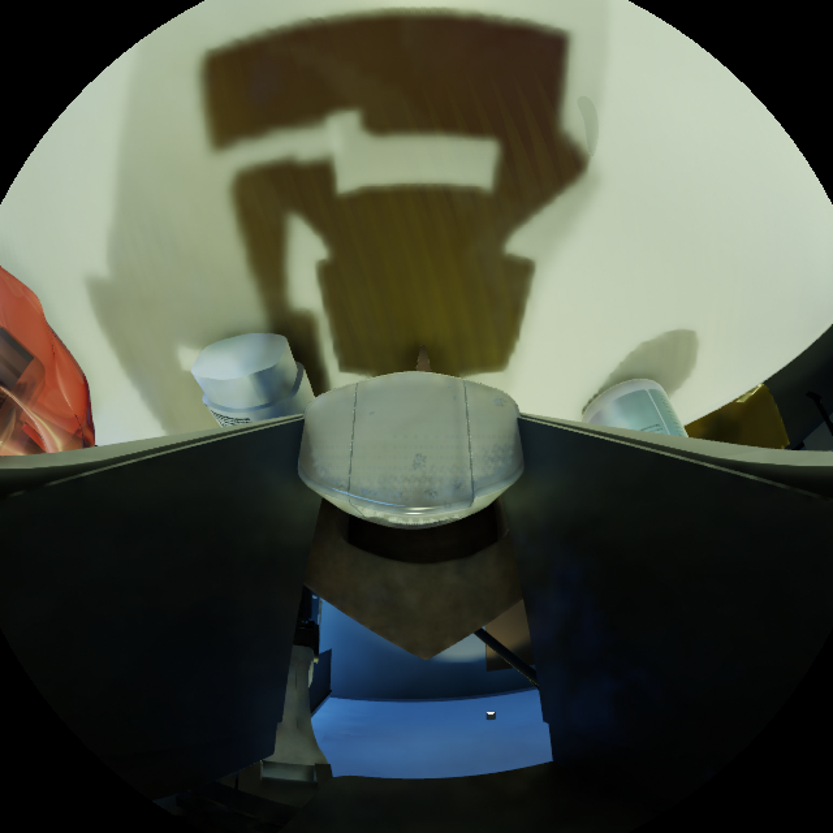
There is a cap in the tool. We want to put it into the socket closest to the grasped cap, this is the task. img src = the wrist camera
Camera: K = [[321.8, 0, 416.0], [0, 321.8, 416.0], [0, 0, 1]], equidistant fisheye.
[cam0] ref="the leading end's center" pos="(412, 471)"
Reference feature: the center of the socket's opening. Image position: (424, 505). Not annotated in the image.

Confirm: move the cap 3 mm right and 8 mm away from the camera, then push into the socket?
Not yet. That move goes the wrong way. Tilt the cap's rear end 13° away from the camera, pivoting on its leading end. Shift the cap 3 mm right and 8 mm toward the camera. Then guide it straight in.
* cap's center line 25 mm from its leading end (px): (409, 437)
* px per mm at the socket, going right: 3.8
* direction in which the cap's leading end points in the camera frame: [0.01, 0.43, 0.90]
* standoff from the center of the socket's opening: 4 mm
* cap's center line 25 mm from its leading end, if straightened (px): (411, 413)
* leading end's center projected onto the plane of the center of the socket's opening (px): (412, 478)
